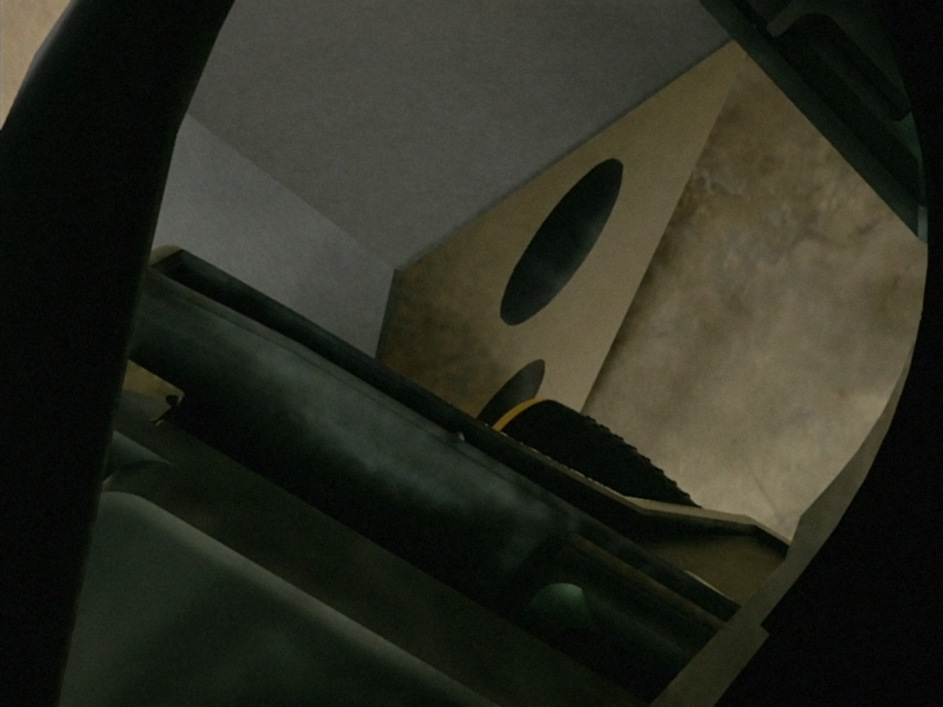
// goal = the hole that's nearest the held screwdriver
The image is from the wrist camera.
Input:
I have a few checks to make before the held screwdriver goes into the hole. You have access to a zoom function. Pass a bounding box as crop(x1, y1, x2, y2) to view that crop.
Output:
crop(410, 260, 680, 530)
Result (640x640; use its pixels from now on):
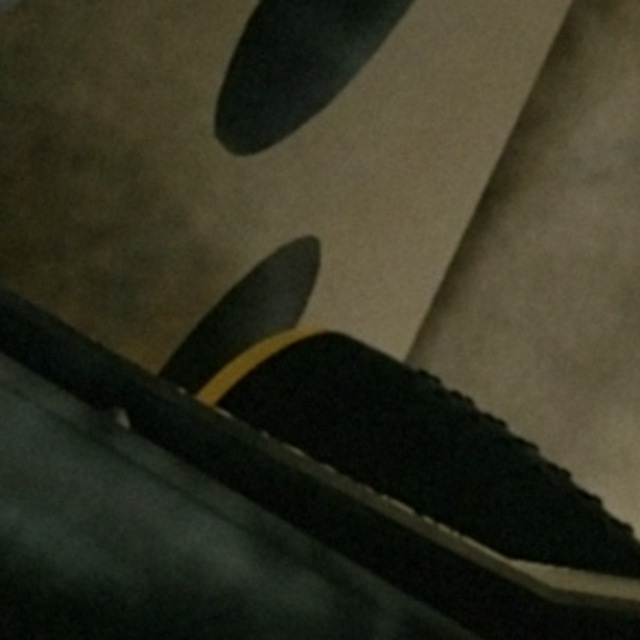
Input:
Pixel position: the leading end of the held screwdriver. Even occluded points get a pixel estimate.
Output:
[227, 405]
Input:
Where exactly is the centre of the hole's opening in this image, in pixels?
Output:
[204, 392]
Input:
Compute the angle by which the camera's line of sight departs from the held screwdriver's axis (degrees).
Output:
65
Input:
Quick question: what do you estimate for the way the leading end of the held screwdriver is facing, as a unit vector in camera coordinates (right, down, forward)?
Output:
[-0.64, -0.60, 0.48]
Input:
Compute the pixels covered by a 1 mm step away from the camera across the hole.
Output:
2.9
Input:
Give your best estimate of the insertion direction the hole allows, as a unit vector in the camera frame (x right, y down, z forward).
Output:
[-0.76, -0.58, 0.29]
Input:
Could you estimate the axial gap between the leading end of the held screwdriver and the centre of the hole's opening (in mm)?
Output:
2.1
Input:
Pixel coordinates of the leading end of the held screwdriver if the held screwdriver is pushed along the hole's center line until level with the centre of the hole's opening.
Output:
[207, 390]
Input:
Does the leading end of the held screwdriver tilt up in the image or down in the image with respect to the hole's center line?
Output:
Up
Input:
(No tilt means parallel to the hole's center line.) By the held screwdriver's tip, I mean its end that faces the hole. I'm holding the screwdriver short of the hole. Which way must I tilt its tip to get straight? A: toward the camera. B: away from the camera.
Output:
A
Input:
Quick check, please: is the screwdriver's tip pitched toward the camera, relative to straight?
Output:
No
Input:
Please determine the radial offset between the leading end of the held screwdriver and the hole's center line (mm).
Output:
0.4
